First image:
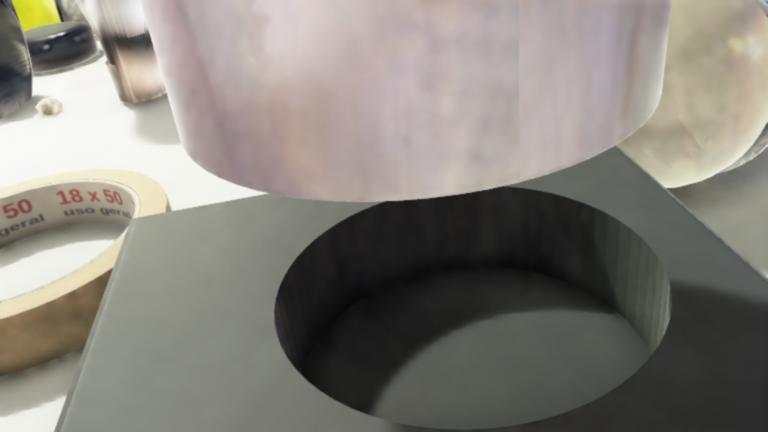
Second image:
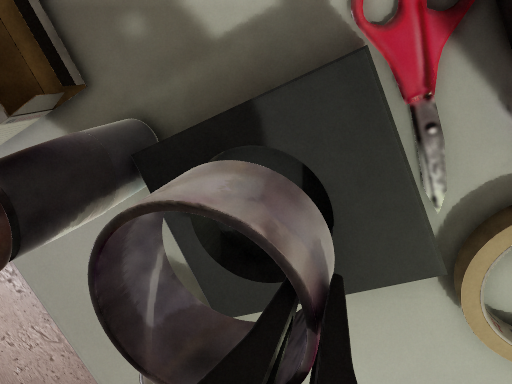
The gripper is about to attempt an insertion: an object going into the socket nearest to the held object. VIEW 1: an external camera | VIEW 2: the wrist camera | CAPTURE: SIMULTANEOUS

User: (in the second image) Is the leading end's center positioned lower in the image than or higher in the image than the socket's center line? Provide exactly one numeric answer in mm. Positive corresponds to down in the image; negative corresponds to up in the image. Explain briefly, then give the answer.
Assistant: Leading end at (239, 250), socket at (257, 218)
Gap along the axis ≈ 44.5 mm
Pushed straight in, it lands at (266, 209)
Its miss has a component of 9.9 px up in the image
Scale that way ≈ 1.7 px/mm
Offset = 9.9 / 1.7 = 5.8 mm
Answer: -5.8
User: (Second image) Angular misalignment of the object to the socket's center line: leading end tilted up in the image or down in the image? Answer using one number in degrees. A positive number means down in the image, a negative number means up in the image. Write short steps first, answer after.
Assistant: Leading end at (239, 250)
30 mm back along its center line: (210, 292)
If it were straight, that would be at (211, 291)
The difference has a component of 0.8 px down in the image
At about 2.39 px/mm, that's 0.8 / 2.39 = 0.3 mm
Its tail end leans asin(0.3 / 30) = 1° that way, so its leading end points up in the image
Answer: -1
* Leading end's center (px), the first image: (413, 89)
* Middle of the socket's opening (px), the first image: (464, 278)
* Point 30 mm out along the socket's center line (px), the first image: (453, 150)
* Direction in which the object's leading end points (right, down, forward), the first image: [0.11, 0.86, 0.50]
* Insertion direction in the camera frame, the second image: [0.28, -0.34, 0.90]
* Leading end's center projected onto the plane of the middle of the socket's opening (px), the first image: (436, 293)
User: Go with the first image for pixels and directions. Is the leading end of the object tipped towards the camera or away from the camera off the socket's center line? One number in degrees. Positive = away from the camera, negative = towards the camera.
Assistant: 0
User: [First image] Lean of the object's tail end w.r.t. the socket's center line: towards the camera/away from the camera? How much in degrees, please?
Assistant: 0 degrees
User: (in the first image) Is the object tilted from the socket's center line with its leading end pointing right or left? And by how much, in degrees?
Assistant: Left, 1 degree
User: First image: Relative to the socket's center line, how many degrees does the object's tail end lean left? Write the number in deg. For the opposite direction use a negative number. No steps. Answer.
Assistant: -1
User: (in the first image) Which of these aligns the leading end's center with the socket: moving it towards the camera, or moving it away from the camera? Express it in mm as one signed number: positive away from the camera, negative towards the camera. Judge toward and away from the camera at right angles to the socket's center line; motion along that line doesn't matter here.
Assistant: 4.4
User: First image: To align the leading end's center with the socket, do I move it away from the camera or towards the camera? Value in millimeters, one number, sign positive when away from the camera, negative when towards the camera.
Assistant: 4.4
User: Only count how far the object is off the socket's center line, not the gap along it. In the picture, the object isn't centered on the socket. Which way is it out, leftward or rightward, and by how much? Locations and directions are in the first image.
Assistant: Leftward, 6.1 mm
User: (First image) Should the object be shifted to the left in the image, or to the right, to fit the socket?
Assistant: It should be shifted to the right.
